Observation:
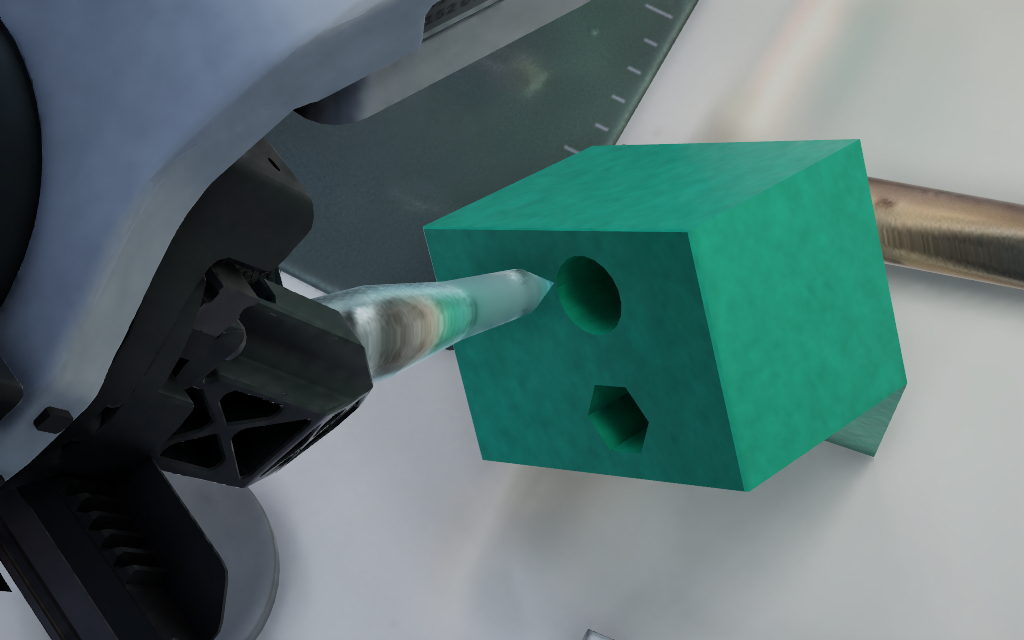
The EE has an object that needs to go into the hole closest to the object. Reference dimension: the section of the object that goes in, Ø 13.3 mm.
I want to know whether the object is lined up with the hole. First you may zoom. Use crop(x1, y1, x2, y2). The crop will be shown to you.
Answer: crop(360, 100, 710, 450)
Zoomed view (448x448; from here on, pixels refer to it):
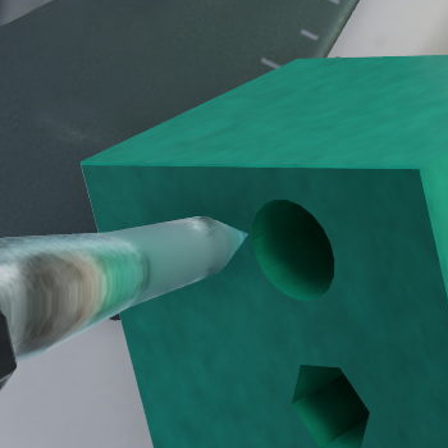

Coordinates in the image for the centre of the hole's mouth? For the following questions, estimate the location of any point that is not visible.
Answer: (292, 250)

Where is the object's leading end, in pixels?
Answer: (248, 234)

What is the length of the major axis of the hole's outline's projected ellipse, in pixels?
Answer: 108 px

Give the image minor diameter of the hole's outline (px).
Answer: 73 px

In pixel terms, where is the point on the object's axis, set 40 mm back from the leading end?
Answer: (43, 290)

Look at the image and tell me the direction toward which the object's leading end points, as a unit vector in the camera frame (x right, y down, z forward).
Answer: [0.64, -0.19, 0.74]

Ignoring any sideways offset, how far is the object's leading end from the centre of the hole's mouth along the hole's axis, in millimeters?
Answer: 8 mm

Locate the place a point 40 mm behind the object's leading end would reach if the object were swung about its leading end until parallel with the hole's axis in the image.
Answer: (36, 346)

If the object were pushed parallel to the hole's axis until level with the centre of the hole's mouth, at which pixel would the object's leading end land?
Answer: (287, 213)

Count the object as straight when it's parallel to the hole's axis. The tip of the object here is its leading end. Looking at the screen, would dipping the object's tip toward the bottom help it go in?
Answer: No

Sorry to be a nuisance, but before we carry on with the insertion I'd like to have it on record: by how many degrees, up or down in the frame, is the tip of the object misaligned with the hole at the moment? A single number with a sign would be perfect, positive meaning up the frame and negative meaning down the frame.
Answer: -8°

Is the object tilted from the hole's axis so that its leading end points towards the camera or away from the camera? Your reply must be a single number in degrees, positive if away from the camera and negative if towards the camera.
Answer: 8

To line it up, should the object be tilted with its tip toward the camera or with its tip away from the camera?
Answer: Tilt it 8° with its tip toward the camera.

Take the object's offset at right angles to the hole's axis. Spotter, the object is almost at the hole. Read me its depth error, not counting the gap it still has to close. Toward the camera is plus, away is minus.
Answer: +2 mm

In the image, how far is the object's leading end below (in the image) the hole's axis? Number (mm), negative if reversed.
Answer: -5

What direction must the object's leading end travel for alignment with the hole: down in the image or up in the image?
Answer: Down
